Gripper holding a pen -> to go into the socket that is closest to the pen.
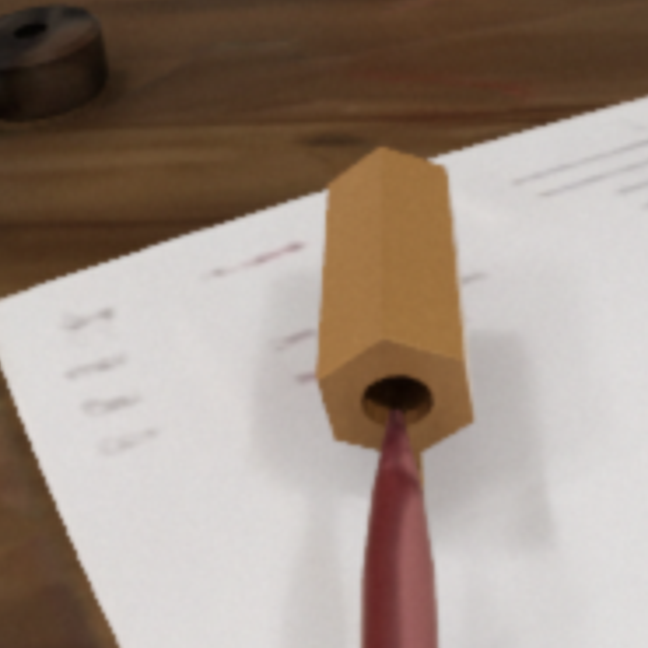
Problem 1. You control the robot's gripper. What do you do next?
It's lined up and straight, so push it straight in.
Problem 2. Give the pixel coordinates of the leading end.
(395, 411)
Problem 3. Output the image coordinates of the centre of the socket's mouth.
(397, 402)
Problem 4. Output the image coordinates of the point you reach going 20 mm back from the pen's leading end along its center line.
(397, 518)
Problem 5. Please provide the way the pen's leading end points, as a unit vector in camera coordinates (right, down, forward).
[0.00, -0.67, 0.74]
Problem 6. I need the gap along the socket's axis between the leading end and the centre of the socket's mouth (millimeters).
2.2
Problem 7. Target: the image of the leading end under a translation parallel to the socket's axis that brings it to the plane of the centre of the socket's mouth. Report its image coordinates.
(395, 400)
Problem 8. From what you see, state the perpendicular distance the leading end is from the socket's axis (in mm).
0.4
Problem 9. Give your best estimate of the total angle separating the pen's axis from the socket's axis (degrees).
0.3
